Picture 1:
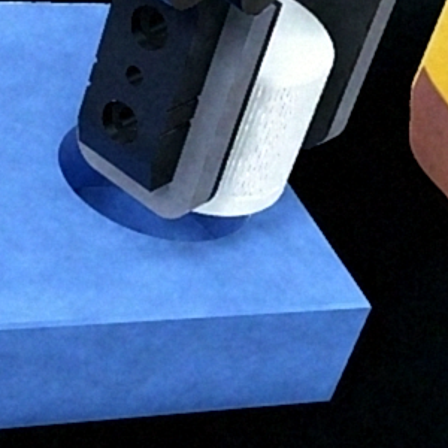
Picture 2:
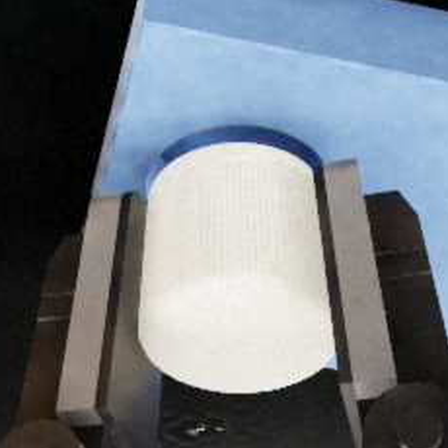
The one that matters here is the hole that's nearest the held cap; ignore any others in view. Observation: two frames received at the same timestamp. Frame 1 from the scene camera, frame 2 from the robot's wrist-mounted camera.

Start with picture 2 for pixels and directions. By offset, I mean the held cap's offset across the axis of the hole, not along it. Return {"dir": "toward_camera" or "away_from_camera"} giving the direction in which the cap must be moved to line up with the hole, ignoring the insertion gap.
{"dir": "away_from_camera"}

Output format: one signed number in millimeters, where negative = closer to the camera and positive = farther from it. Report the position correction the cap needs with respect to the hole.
5.8
